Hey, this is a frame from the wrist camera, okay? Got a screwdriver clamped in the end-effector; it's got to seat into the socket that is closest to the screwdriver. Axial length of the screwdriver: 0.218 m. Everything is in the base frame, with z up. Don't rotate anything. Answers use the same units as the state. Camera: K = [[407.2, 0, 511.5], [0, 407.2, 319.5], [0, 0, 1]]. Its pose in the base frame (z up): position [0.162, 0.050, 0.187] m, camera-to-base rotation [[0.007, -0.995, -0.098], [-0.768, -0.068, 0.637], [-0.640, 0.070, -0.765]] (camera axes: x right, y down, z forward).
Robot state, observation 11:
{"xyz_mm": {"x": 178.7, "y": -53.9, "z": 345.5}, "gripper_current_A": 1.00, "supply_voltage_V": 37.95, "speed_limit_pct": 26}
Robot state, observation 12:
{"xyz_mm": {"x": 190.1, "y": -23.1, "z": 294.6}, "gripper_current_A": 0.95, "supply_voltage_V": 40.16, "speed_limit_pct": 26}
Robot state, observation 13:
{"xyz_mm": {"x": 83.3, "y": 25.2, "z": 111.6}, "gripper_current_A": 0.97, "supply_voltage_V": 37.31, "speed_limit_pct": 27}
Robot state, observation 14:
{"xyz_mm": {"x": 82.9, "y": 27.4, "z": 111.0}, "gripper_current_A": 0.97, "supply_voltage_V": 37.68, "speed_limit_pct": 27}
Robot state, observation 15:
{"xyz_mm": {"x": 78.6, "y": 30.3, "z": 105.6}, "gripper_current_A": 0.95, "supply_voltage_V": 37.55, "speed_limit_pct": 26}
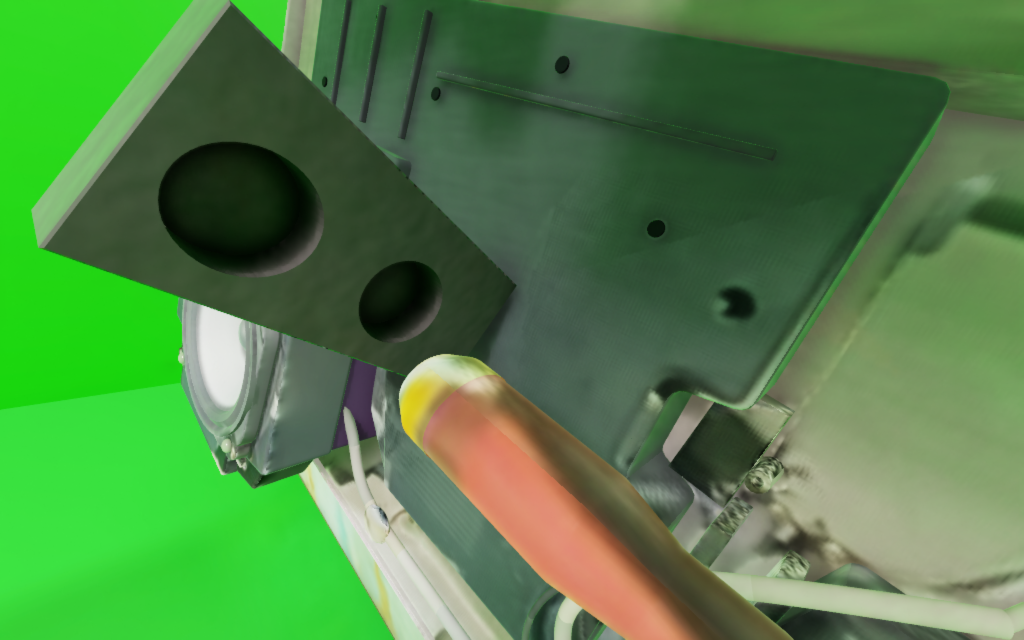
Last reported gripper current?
0.95 A
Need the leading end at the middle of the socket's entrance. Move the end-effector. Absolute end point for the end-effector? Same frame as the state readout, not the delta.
{"x": 100.2, "y": 54.7, "z": 97.0}
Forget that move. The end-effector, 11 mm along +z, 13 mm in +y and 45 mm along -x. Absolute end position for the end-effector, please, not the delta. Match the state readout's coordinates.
{"x": 33.6, "y": 43.3, "z": 116.6}
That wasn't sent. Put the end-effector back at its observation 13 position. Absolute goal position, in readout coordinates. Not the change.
{"x": 83.3, "y": 25.2, "z": 111.6}
